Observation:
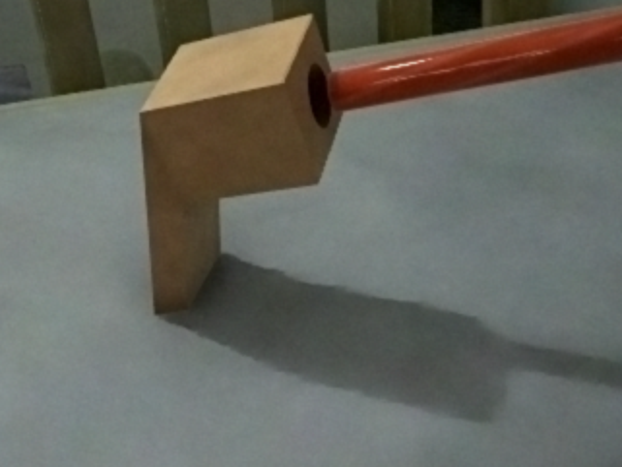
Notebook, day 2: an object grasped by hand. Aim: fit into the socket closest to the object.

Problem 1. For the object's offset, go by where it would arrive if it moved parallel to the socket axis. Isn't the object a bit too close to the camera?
No
